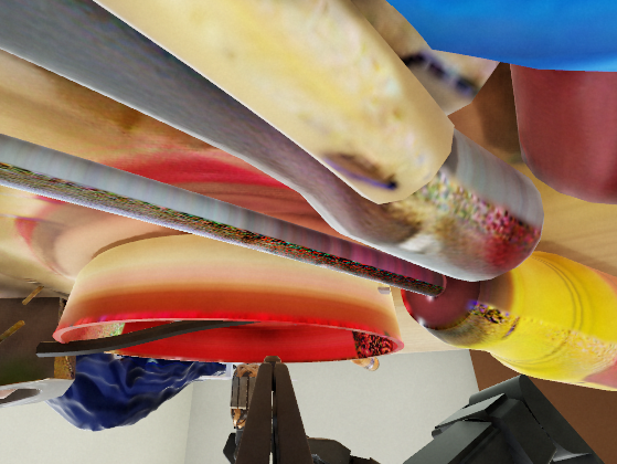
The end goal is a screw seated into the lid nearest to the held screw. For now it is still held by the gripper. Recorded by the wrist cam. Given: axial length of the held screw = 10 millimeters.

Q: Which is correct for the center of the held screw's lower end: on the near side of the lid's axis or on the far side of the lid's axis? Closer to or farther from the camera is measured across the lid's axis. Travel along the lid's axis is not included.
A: near side
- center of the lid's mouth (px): (237, 349)
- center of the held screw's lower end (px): (272, 356)
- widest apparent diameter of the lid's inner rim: 336 px
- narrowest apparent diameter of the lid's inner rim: 45 px
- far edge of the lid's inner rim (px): (241, 362)
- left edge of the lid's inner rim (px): (80, 346)
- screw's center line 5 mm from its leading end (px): (272, 373)
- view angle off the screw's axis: 80.6°
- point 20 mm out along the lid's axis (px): (233, 414)
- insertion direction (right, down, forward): [0.01, -0.89, 0.46]
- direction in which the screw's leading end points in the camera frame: [0.02, -0.86, 0.52]
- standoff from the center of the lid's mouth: 3.0 mm
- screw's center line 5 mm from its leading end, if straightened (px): (272, 373)
